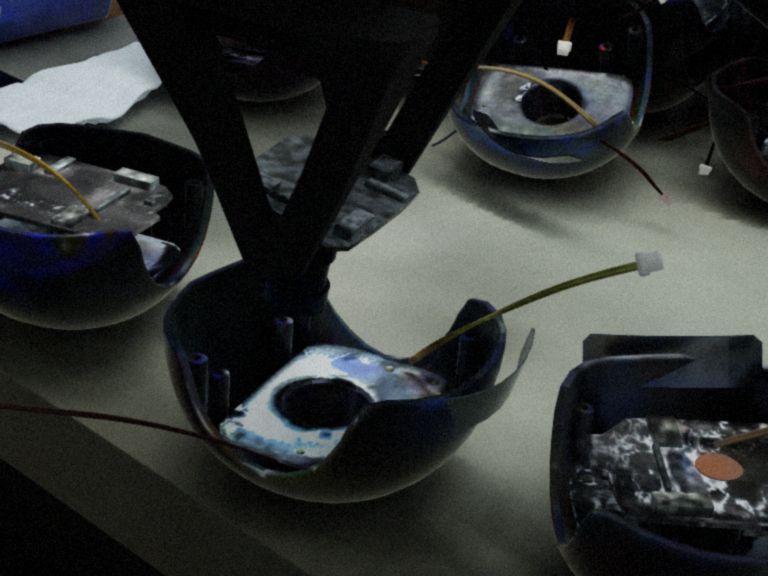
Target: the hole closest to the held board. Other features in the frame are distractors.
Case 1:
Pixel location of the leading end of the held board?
(294, 300)
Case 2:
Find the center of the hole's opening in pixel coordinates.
(328, 402)
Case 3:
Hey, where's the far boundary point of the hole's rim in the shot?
(329, 378)
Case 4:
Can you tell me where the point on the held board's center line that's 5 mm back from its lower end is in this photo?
(297, 284)
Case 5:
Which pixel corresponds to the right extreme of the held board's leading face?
(325, 306)
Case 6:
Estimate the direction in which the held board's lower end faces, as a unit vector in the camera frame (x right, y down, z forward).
[-0.20, 0.83, 0.53]
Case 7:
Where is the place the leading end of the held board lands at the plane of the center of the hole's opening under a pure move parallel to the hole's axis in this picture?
(288, 393)
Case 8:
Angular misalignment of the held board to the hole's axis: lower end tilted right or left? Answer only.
Left
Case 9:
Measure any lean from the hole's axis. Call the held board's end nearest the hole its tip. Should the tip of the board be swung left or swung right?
It should be swung right.
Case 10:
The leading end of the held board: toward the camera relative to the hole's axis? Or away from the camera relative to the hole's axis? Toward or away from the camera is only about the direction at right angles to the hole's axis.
Away
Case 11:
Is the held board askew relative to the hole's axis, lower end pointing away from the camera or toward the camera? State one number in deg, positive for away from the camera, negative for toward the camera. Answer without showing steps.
5
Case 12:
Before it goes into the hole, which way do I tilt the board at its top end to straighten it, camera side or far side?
Far side
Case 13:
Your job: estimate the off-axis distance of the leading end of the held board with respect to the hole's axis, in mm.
11 mm
